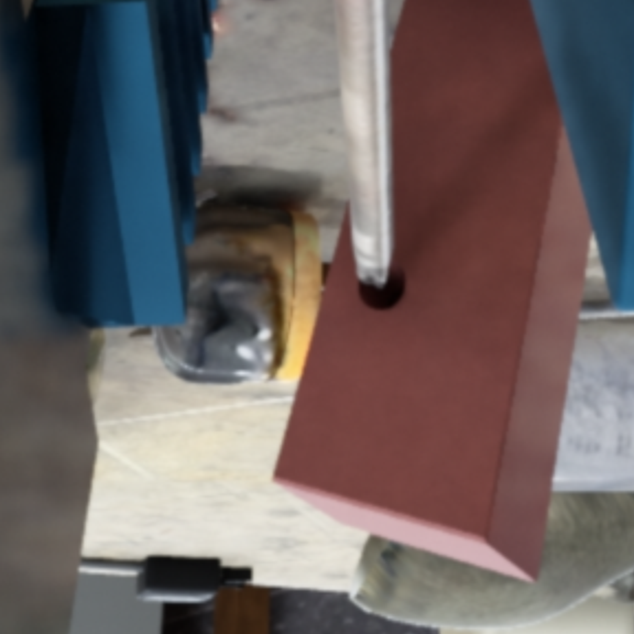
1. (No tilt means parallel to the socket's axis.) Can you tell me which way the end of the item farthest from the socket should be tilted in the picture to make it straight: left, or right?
Left

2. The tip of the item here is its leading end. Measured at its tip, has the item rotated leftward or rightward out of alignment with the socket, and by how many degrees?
Leftward, 17°
